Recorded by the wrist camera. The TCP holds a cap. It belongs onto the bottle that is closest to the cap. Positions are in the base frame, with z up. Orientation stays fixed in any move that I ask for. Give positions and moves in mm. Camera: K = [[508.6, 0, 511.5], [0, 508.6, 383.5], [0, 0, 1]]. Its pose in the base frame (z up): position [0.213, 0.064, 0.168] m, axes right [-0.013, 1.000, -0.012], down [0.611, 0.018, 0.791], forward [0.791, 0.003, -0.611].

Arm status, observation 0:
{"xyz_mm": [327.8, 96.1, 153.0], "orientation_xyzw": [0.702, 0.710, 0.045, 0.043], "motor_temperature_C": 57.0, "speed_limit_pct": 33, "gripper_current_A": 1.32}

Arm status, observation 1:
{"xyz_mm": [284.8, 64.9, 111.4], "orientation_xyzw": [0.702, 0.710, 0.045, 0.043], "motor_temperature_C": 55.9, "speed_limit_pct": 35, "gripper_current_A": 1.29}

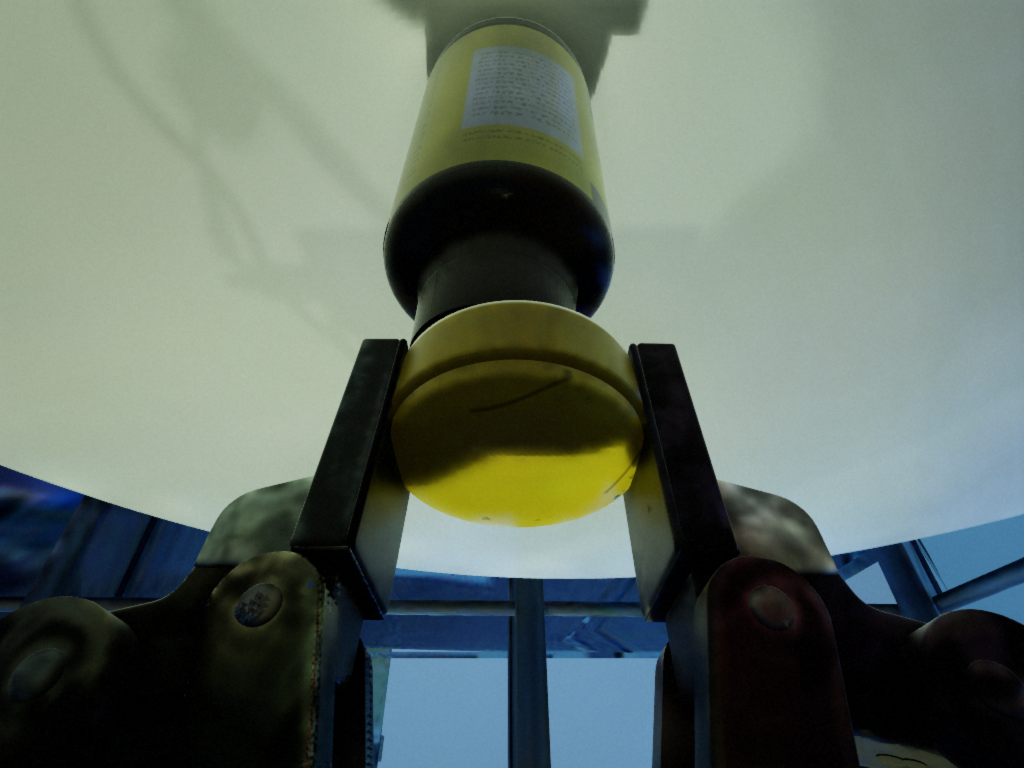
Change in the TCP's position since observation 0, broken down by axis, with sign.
[-43.0, -31.2, -41.6]
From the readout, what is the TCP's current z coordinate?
111.4 mm
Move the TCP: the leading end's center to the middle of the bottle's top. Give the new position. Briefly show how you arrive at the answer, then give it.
Now at [284.8, 64.9, 111.4]
Move by [2.6, -4.2, -8.6]
x: 284.8 + 2.6 = 287.4
y: 64.9 - 4.2 = 60.7
z: 111.4 - 8.6 = 102.8
Answer: [287.4, 60.7, 102.8]
